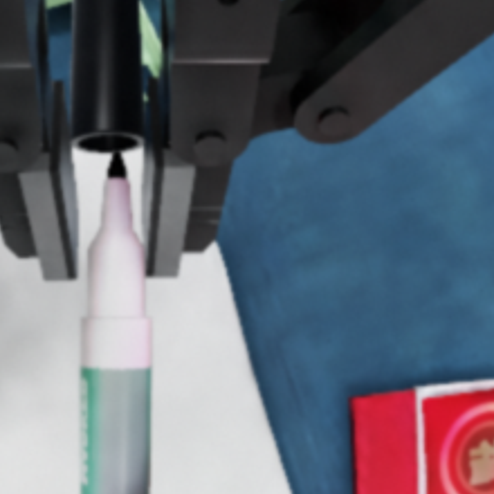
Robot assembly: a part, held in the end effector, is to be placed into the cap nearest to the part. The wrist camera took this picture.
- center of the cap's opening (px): (108, 143)
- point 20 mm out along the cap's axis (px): (109, 238)
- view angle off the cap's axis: 73.1°
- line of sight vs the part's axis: 77.2°
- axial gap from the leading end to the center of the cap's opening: 2.0 mm
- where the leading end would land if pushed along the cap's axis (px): (117, 143)
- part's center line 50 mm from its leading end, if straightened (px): (122, 395)
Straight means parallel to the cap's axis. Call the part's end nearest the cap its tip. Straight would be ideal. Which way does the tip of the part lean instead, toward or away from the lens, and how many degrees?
Toward the lens, 3.3°
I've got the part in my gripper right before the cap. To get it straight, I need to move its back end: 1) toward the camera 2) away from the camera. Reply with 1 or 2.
1
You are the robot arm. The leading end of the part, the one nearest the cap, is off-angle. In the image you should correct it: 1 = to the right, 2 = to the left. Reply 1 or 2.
2
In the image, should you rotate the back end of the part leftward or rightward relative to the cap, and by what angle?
Rightward, 1.6°
